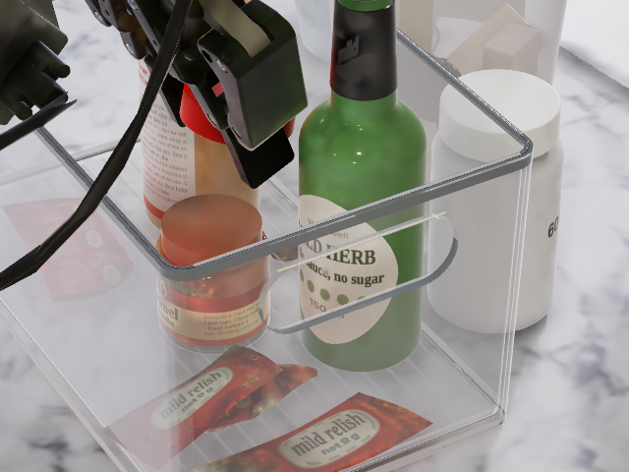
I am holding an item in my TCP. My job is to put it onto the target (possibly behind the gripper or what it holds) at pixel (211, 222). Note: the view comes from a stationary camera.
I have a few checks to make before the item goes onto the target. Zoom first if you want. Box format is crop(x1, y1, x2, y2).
crop(110, 30, 350, 270)
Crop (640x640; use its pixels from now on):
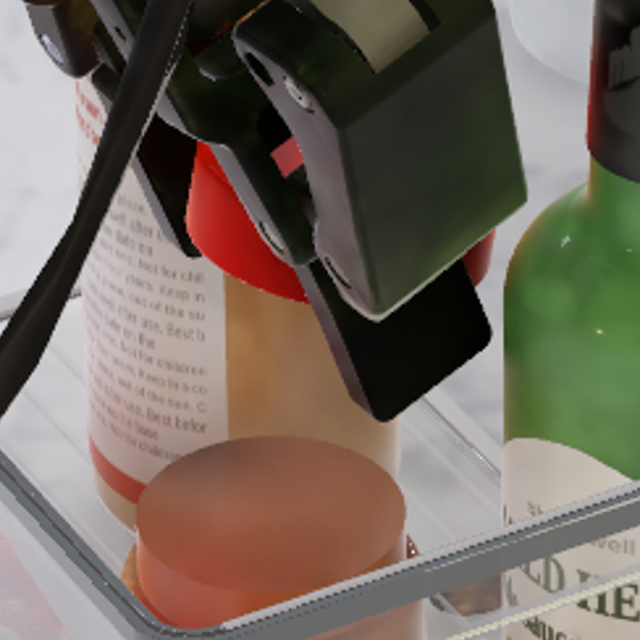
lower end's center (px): [338, 240]
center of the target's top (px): [270, 513]
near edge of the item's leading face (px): [343, 311]
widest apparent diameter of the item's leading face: 307 px
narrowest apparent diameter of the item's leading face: 136 px
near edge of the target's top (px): [272, 593]
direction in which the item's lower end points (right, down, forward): [-0.15, 0.86, 0.48]
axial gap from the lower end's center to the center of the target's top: 39.9 mm
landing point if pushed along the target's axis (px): [343, 466]
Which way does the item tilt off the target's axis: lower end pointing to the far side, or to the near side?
near side
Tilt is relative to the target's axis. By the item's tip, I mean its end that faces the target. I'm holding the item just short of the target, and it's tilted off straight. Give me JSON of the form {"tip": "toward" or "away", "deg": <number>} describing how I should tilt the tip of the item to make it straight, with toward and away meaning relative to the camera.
{"tip": "away", "deg": 6}
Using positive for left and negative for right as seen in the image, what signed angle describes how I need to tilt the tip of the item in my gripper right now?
-9°
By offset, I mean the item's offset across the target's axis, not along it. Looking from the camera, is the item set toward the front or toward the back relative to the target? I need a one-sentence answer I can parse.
It is set toward the back.
